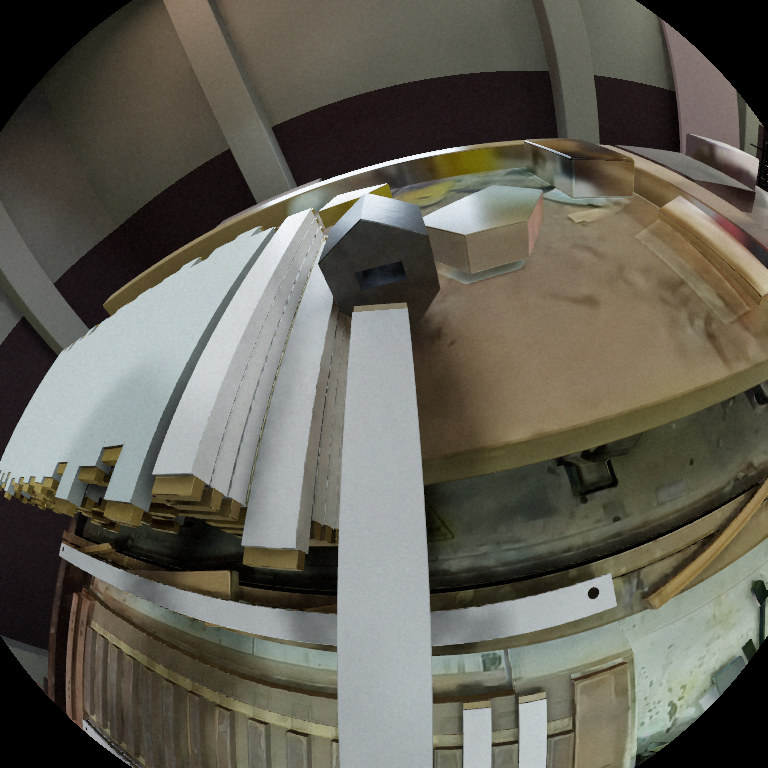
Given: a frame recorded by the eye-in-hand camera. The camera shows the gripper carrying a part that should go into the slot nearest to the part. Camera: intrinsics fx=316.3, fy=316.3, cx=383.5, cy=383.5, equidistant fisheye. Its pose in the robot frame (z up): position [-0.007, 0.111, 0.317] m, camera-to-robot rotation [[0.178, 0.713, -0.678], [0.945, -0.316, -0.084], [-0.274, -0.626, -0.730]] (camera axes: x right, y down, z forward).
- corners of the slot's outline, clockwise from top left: (354, 273), (401, 260), (407, 279), (361, 290)
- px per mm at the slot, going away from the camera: 1.7
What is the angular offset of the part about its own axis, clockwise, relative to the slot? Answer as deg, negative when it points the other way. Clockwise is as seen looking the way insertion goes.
11
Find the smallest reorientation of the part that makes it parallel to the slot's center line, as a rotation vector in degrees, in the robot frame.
[-1, -4, 1]
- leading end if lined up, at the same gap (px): (380, 307)
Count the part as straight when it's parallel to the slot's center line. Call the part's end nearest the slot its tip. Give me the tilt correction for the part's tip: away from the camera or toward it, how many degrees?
Away from the camera, 4°
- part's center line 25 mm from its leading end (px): (381, 350)
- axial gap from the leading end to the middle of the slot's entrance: 27.6 mm
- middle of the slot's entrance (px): (380, 275)
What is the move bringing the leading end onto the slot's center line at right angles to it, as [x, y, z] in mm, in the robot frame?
[0.0, 0.0, 0.2]
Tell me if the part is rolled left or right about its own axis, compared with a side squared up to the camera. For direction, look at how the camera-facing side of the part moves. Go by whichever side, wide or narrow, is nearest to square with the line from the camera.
left
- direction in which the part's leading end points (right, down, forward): [-0.01, -0.80, 0.60]
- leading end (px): (380, 308)
